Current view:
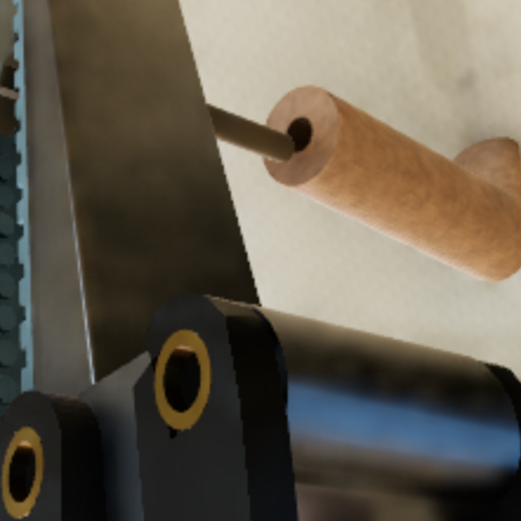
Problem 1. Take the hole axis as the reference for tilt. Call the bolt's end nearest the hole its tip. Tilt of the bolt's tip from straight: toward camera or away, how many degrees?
Toward, 2.1°
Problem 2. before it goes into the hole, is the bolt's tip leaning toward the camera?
yes
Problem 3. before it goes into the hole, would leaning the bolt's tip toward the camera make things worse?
yes
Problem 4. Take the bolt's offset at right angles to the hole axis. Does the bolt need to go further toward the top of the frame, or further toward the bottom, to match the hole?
Further toward the top
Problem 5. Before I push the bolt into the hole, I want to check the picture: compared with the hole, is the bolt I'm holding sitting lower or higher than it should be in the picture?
lower
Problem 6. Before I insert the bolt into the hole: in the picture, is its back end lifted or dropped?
Dropped
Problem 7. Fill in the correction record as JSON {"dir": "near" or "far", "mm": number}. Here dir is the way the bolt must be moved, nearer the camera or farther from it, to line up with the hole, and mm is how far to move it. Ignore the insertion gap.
{"dir": "far", "mm": 1}
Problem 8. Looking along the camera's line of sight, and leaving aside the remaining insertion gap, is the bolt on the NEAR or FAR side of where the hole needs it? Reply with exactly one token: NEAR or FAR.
NEAR
